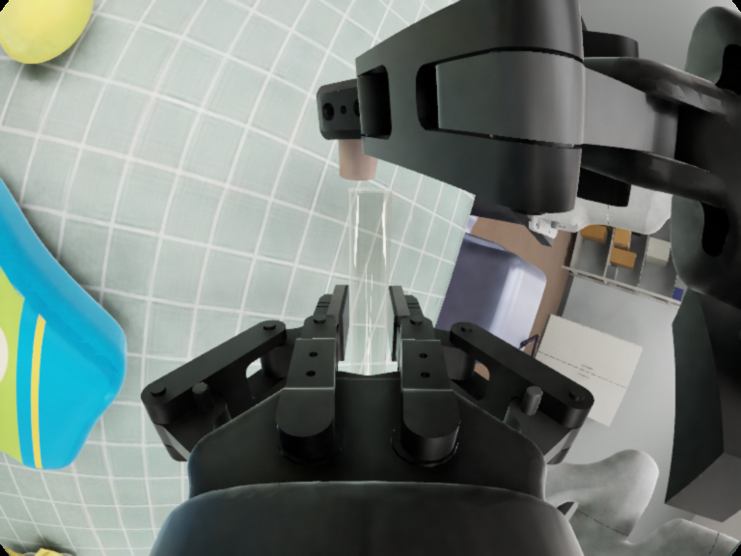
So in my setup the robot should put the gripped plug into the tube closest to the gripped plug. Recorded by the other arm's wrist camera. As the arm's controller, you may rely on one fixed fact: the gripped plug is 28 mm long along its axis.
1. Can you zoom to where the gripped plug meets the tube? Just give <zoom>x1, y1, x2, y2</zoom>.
<zoom>290, 110, 410, 230</zoom>
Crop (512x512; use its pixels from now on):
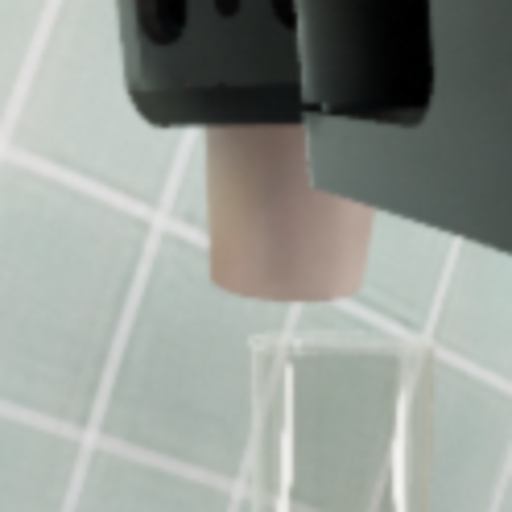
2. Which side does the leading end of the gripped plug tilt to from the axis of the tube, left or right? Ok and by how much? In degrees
Left, 3°
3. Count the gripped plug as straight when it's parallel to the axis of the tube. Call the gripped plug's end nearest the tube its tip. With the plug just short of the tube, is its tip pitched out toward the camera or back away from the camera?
Back away from the camera
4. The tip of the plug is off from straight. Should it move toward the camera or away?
toward
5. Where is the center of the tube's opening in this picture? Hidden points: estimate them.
(343, 337)
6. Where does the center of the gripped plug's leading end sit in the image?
(286, 284)
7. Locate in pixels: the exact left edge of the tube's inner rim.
(261, 336)
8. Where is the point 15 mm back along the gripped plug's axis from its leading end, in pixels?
(295, 139)
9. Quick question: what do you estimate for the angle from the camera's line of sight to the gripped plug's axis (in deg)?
76°
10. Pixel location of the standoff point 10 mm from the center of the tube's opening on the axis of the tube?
(344, 241)
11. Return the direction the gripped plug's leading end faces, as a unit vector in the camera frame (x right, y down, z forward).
[-0.07, 0.84, 0.54]
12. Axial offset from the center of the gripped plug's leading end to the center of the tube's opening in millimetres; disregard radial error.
5.5 mm
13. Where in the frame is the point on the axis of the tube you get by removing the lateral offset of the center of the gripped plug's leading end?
(344, 284)
